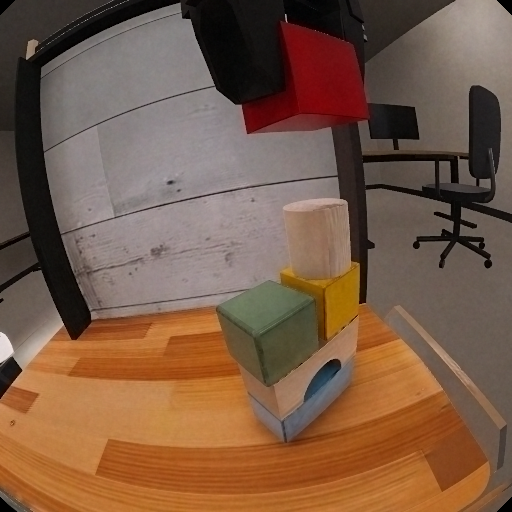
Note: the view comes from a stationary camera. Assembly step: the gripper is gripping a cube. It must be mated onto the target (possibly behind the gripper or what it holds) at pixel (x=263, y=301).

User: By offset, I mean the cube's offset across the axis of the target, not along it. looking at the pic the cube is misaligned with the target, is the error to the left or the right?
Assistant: to the right
